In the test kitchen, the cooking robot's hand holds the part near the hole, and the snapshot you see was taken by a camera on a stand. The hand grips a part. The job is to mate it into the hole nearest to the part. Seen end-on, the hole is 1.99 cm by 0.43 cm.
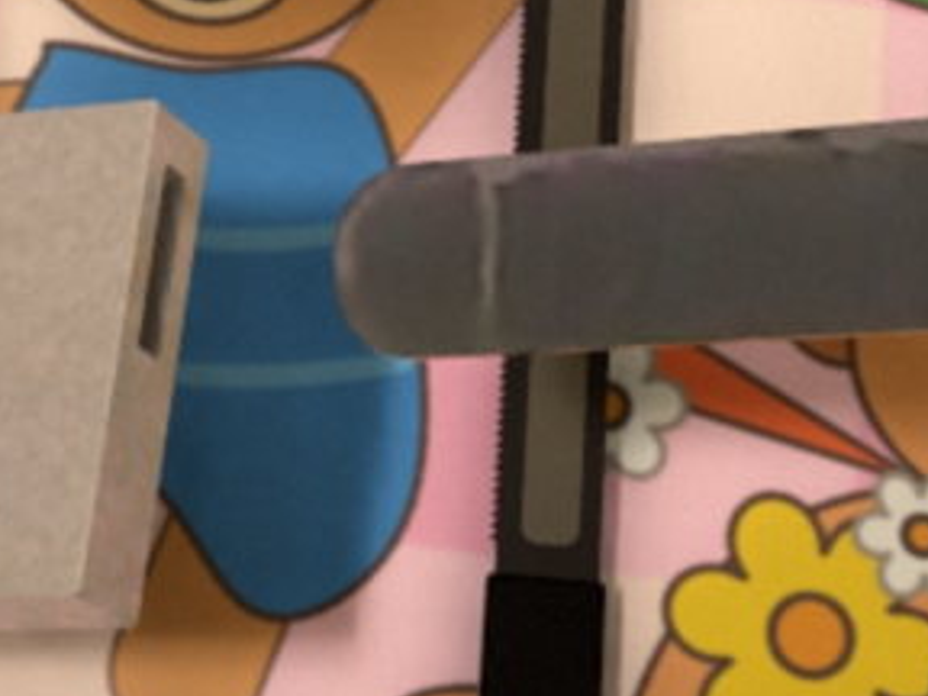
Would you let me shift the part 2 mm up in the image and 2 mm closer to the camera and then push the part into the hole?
No. Roll the part 15° clockwise, as seen from its rear end. Then make that move, and guide it straight in.
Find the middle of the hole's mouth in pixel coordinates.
[162, 261]
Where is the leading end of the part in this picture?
[339, 265]
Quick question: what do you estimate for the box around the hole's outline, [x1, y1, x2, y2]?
[137, 162, 186, 361]
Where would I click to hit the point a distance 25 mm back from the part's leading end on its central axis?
[570, 248]
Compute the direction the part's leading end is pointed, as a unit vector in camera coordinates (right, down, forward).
[-0.89, 0.10, 0.45]
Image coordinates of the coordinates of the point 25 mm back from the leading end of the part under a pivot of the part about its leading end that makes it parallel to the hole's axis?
[571, 249]
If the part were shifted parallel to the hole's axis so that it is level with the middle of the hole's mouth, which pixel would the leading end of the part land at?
[174, 276]
